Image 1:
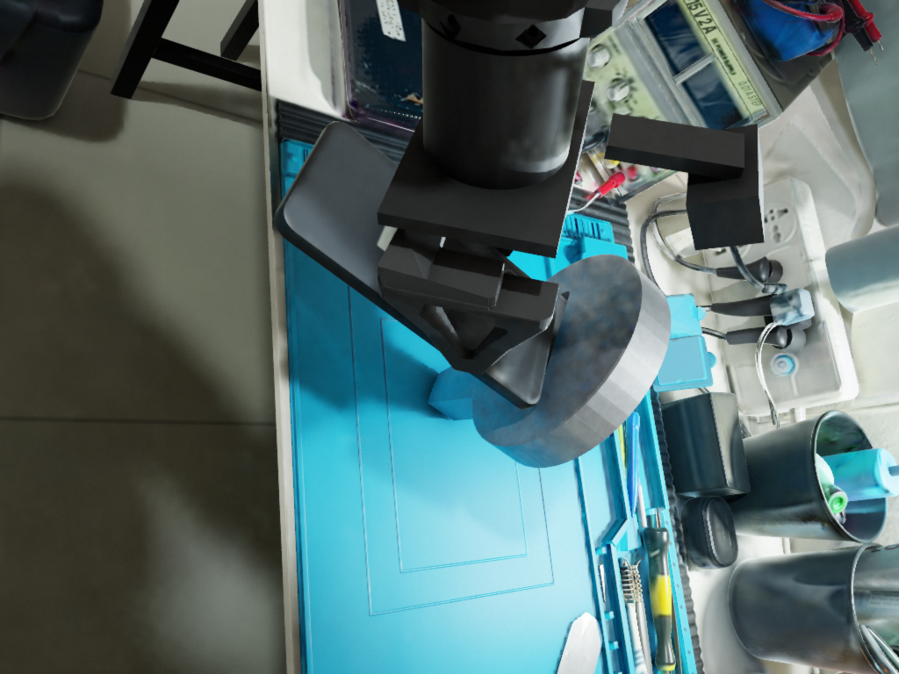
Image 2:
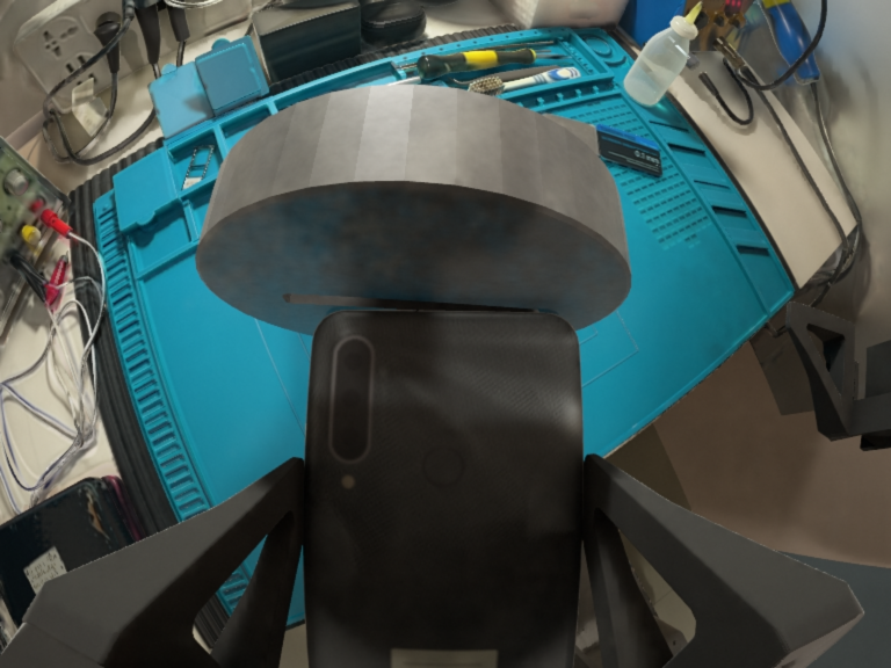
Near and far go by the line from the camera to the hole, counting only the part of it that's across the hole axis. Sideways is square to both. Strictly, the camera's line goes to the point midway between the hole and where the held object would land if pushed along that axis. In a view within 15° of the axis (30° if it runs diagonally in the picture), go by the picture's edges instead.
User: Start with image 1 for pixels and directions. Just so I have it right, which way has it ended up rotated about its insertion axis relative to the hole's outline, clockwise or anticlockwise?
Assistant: Anticlockwise
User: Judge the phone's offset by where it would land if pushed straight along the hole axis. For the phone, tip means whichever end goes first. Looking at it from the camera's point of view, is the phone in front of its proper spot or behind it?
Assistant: front
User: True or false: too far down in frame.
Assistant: True
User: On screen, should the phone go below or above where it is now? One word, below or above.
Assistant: above
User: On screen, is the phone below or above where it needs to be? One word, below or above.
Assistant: below
